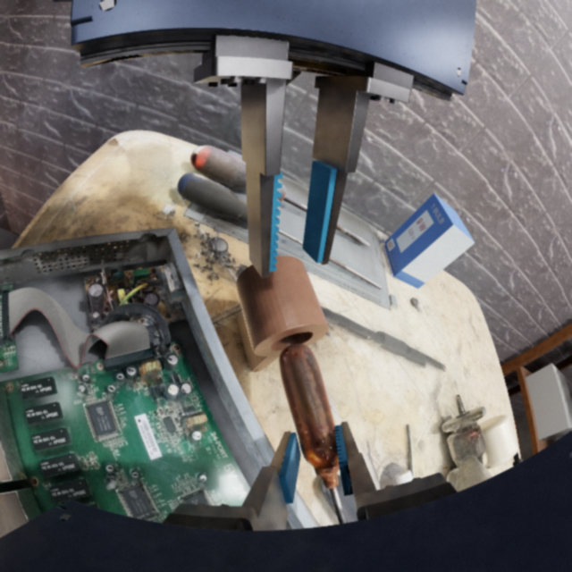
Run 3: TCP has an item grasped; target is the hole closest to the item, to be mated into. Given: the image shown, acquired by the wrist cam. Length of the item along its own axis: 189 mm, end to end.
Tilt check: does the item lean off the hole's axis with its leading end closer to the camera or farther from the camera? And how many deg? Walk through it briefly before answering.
If it were straight, the item would be seen about 75° from end-on
It's seen about 63° from end-on
Its rear end leans 75 - 63 = 12° closer to the camera, so its leading end points farther from the camera
Final answer: farther, 12°
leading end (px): (292, 347)
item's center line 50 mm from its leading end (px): (313, 420)
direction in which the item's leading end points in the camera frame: [-0.22, -0.74, 0.64]
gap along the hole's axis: 2.4 mm
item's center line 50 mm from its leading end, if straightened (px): (317, 420)
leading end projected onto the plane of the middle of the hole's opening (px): (291, 344)
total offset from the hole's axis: 5.2 mm
